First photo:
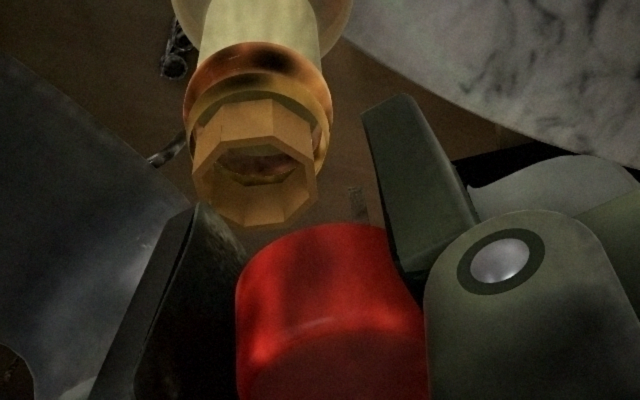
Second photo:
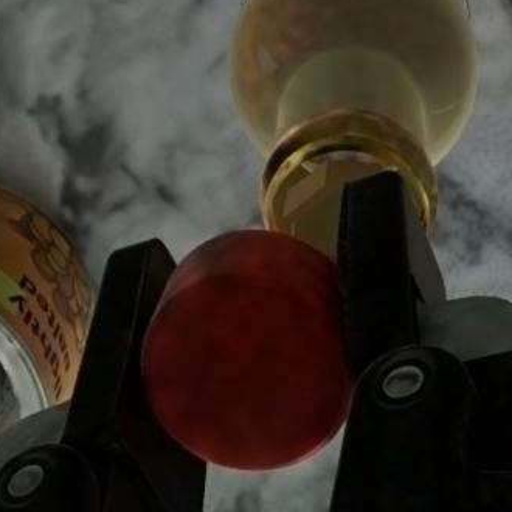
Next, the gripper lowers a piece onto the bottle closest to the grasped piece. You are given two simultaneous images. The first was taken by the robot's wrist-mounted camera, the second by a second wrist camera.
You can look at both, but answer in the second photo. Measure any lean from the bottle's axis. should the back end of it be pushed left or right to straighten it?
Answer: right

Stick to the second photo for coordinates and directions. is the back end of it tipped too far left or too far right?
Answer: left

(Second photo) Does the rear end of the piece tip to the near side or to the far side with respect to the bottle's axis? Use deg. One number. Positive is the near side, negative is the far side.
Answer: 1

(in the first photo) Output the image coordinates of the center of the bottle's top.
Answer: (256, 187)

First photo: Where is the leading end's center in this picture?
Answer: (334, 293)

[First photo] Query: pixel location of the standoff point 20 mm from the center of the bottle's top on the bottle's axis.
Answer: (256, 286)

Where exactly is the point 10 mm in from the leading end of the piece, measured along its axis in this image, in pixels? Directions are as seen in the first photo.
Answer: (346, 362)

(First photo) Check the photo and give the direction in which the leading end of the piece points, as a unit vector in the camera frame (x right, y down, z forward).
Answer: [-0.11, -0.66, 0.74]

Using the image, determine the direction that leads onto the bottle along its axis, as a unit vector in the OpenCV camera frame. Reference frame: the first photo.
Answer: [-0.07, -0.65, 0.76]

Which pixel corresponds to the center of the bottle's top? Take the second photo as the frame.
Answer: (347, 250)

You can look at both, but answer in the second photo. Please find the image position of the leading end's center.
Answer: (260, 323)

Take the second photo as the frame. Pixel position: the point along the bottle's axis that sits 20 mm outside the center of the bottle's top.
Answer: (343, 317)

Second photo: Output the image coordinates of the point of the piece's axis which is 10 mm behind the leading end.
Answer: (251, 361)

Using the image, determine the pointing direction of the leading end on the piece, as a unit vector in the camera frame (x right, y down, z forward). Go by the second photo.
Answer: [0.12, -0.31, 0.94]

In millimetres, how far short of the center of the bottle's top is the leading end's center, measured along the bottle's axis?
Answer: 23.0 mm

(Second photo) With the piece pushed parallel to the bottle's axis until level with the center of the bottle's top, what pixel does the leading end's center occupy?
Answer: (274, 246)

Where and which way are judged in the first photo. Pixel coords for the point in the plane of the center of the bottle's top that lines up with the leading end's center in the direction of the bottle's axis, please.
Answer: (320, 178)

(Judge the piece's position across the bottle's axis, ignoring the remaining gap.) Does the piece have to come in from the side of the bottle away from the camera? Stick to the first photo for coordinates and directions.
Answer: No

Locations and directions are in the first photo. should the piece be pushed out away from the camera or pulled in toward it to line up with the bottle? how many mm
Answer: pushed out away from the camera, 1.1 mm
